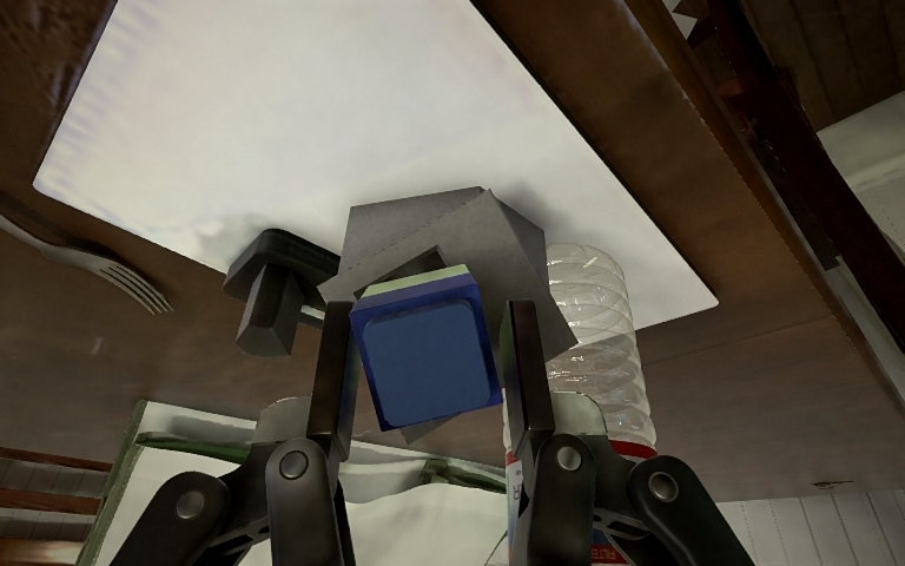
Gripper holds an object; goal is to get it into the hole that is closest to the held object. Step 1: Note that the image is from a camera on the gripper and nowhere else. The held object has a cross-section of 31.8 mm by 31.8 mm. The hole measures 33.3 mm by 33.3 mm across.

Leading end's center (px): x=427, y=321
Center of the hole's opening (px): x=420, y=310
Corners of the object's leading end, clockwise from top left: x=368, y=285, x=464, y=263, x=485, y=355, x=392, y=377
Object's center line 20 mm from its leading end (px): x=427, y=338
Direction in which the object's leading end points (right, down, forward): [-0.05, -0.17, 0.98]

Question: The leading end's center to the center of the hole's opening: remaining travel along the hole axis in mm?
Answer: Hard to tell when looking along the axis: roughly 1 to 18 mm. A side view would help.
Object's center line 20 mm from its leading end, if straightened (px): x=427, y=325
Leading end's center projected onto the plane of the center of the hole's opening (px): x=427, y=320
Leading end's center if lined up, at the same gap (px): x=420, y=311

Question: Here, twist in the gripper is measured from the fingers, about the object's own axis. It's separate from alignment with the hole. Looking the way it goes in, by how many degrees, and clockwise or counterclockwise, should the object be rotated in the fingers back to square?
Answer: It should be rotated 13° clockwise back to square.

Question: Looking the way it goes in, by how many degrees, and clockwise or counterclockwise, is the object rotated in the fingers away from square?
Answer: It's rotated 13° counterclockwise away from square.

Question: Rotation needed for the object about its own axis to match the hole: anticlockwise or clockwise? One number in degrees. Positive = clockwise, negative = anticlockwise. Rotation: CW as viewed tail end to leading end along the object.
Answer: -17

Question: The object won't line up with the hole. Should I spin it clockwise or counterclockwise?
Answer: Spin it 17° counterclockwise.

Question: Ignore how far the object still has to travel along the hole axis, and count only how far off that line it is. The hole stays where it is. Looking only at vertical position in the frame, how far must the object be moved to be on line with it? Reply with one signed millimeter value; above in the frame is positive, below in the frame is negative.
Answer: +3 mm

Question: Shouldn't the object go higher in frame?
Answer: Yes

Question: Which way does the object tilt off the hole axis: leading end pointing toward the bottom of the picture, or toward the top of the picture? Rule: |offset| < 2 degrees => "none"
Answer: Up

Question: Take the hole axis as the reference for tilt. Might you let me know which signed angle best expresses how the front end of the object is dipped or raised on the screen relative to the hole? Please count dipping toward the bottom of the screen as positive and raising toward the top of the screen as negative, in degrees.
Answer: -11°
